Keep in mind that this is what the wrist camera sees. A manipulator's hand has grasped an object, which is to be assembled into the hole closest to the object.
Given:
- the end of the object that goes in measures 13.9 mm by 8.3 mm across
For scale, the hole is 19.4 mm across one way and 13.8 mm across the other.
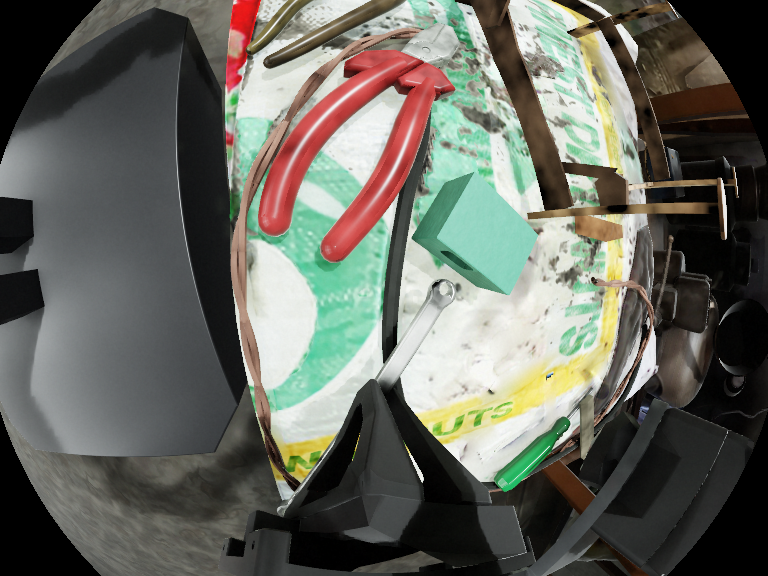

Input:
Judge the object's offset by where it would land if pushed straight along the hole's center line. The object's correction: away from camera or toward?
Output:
Away from the camera.
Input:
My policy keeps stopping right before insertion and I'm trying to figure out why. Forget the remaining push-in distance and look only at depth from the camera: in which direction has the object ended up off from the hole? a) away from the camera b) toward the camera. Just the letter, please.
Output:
b
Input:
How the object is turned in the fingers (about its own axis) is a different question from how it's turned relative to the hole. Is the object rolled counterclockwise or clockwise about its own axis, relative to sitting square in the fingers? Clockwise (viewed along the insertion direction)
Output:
Counterclockwise
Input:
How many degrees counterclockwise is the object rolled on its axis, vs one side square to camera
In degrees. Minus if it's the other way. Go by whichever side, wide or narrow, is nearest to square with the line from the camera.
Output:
-15
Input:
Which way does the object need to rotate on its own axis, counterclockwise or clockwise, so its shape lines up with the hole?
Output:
Clockwise
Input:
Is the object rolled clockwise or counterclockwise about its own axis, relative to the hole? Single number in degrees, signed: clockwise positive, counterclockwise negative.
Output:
-15
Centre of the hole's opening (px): (456, 260)
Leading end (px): (448, 280)
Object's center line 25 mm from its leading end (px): (423, 322)
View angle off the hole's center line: 77°
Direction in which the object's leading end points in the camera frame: [0.53, -0.85, -0.02]
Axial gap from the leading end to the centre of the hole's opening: 12.9 mm
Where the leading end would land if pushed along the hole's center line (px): (461, 259)
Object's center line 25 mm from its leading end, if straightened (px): (423, 323)
